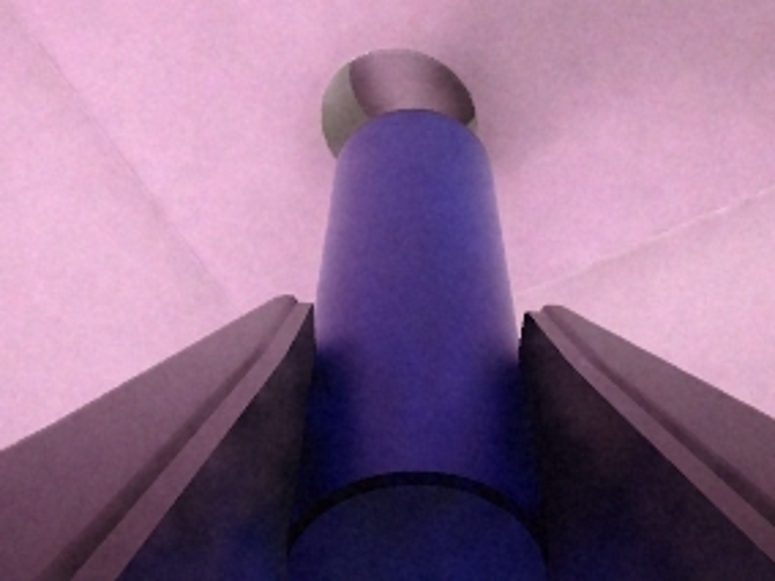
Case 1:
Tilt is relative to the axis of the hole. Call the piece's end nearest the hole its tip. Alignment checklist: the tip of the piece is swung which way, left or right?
left
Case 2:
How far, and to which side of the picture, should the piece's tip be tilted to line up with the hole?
9° to the right
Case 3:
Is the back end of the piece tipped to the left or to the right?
right
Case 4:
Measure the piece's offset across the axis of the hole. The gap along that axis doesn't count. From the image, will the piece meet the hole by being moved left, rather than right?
Yes
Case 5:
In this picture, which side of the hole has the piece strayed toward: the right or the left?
It has strayed toward the right.
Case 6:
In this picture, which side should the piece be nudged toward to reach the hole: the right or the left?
It should be nudged toward the left.
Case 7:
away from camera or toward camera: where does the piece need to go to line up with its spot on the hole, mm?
toward camera, 1.3 mm
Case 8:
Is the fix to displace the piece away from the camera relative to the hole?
No
